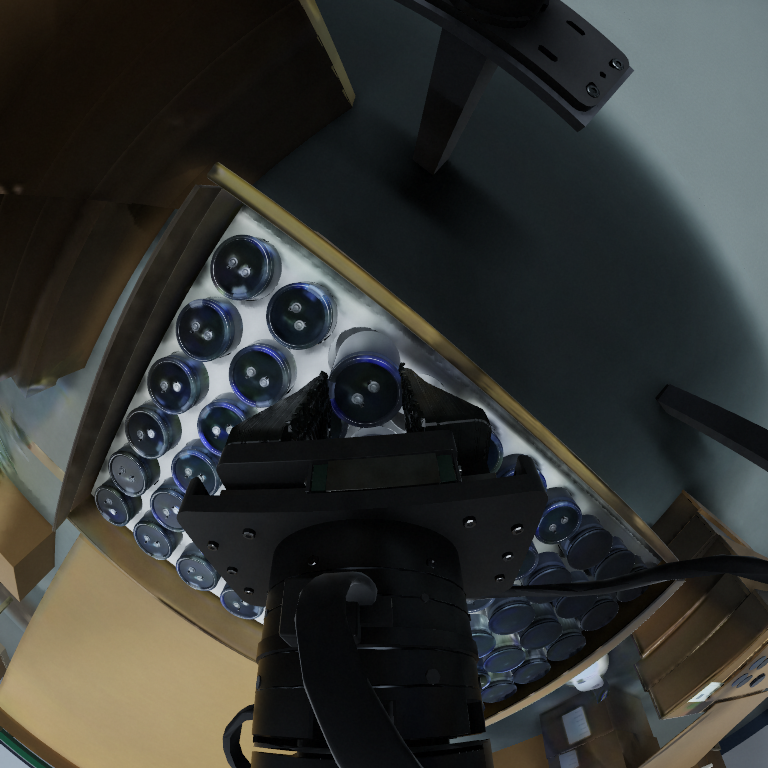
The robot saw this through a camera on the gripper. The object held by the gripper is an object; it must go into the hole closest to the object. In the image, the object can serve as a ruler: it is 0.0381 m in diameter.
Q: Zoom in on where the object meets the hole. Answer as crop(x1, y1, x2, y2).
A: crop(260, 280, 420, 440)
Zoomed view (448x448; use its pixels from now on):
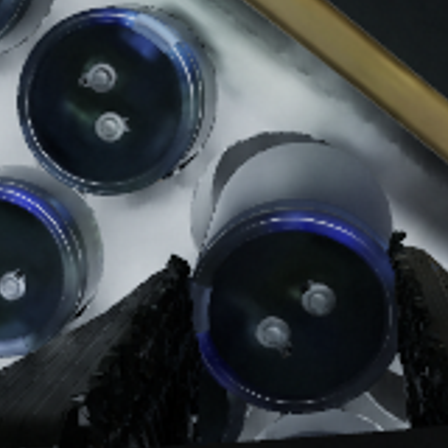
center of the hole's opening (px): (280, 221)
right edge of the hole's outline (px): (371, 221)
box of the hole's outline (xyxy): [191, 132, 369, 307]
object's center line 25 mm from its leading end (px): (299, 268)
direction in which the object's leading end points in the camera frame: [-0.01, -0.37, 0.93]
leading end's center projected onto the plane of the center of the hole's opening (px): (304, 223)
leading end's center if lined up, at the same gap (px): (279, 225)
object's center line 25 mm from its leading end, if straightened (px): (297, 253)
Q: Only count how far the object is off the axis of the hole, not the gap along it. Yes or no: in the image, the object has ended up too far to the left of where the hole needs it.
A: No
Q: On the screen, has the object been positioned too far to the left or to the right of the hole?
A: It has been positioned too far to the right.
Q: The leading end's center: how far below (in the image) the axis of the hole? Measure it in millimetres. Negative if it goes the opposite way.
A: 0
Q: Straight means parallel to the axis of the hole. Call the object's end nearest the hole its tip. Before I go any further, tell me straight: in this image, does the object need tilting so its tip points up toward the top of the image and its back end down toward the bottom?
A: No
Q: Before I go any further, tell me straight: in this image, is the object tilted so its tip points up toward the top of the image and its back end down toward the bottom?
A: Yes
